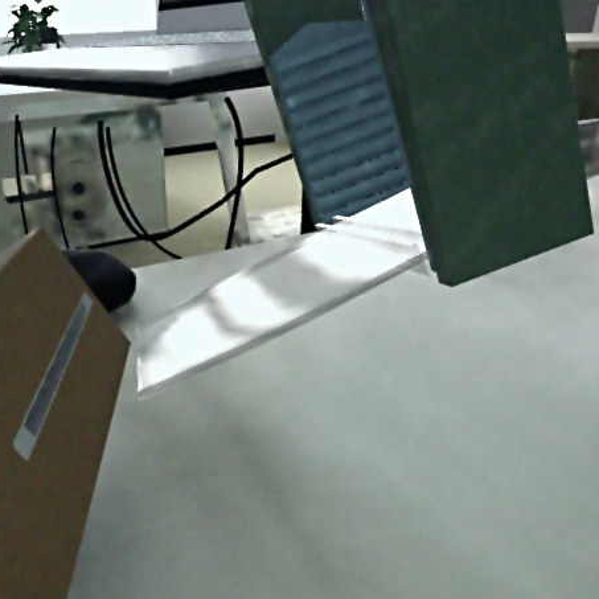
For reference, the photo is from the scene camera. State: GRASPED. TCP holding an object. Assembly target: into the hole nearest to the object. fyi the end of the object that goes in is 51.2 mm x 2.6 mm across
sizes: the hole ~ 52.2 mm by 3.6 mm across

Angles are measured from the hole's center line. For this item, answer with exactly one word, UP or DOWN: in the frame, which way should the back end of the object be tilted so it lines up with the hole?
UP
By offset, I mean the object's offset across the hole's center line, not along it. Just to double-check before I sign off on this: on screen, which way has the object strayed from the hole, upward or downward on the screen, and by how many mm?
Downward, 7.6 mm
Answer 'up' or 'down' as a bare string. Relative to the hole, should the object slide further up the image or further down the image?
up
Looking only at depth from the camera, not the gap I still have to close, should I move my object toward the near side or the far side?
Toward the near side.
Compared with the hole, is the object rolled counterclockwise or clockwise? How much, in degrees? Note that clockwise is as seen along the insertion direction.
8° clockwise
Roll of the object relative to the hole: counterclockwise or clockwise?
Clockwise
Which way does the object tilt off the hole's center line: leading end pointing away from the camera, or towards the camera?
Towards
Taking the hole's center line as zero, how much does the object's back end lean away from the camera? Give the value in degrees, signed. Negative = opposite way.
+14
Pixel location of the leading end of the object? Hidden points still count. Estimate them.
(134, 357)
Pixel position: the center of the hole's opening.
(62, 357)
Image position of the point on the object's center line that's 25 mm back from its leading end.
(244, 302)
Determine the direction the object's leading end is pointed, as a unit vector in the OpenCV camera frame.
[-0.90, 0.45, 0.02]
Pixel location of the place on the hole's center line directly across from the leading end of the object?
(114, 326)
